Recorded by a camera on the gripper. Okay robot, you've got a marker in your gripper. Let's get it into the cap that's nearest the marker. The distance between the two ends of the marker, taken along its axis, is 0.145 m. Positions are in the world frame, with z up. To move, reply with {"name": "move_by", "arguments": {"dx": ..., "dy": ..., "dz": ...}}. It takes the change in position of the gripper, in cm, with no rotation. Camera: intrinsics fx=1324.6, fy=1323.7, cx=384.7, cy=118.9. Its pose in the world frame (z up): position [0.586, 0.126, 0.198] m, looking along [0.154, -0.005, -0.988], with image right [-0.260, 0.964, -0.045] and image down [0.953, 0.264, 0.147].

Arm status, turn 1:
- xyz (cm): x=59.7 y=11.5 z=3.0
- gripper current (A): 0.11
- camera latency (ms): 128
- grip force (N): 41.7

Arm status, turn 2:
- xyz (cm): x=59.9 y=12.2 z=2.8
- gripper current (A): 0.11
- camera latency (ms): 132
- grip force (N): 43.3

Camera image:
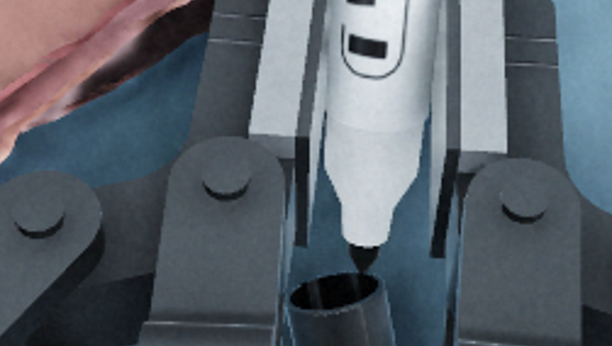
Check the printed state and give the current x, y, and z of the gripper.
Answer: x=59.9 y=12.2 z=2.8
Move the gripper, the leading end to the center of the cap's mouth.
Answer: {"name": "move_by", "arguments": {"dx": 0.5, "dy": -0.3, "dz": -0.3}}
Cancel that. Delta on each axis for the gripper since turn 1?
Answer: x=0.2 y=0.7 z=-0.2
